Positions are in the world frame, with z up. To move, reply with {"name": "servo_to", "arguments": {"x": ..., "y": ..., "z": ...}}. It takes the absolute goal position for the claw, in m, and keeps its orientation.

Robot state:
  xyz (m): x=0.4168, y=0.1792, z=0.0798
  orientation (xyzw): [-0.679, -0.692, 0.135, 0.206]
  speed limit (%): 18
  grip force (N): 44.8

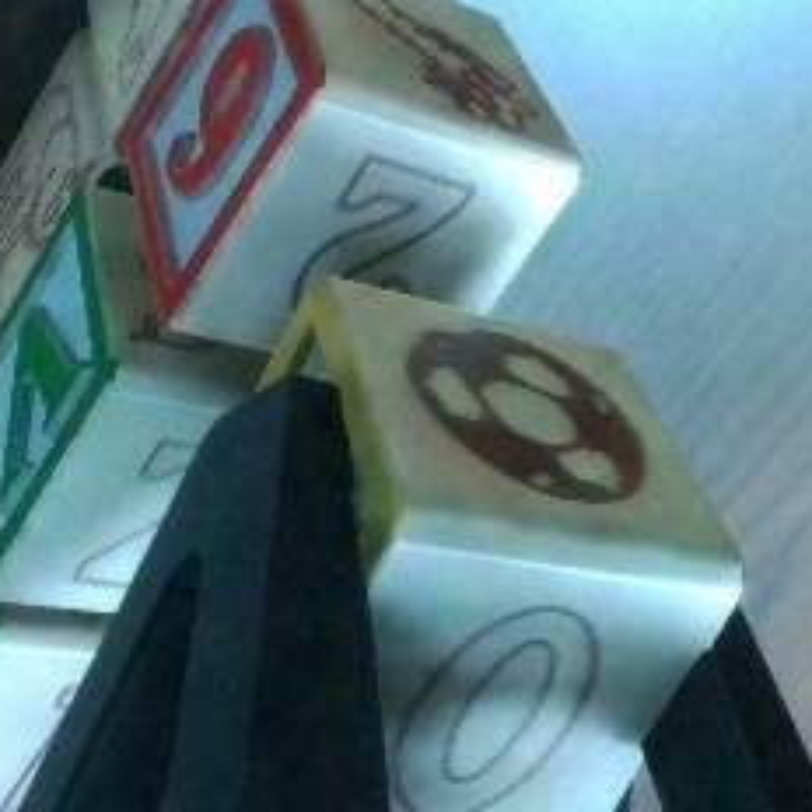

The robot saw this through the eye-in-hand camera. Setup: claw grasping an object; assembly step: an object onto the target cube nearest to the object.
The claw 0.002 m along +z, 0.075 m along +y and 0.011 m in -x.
{"name": "servo_to", "arguments": {"x": 0.4058, "y": 0.2542, "z": 0.0818}}
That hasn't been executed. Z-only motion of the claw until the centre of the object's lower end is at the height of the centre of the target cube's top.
{"name": "servo_to", "arguments": {"x": 0.4168, "y": 0.1792, "z": 0.0686}}
